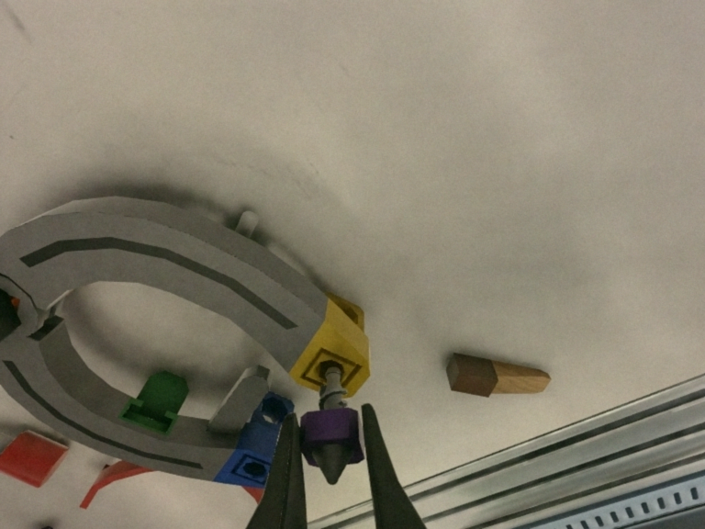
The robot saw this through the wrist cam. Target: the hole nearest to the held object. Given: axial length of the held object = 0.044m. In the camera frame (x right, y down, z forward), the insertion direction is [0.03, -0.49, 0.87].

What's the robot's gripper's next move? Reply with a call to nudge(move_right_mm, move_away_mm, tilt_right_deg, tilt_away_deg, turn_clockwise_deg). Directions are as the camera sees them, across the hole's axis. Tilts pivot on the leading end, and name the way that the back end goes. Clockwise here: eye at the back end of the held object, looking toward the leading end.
nudge(-1.4, 3.7, -4, -10, 0)

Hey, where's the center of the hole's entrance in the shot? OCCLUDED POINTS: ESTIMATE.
[329, 372]

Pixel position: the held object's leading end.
[333, 370]

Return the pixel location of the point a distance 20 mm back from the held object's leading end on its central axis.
[333, 415]

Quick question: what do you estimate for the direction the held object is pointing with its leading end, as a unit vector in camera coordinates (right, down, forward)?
[-0.03, -0.64, 0.77]

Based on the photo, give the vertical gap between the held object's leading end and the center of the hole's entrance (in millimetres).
2.3

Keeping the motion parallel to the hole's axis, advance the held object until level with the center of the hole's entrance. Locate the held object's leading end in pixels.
[333, 366]

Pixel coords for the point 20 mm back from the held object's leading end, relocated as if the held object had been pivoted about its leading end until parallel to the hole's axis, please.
[329, 409]
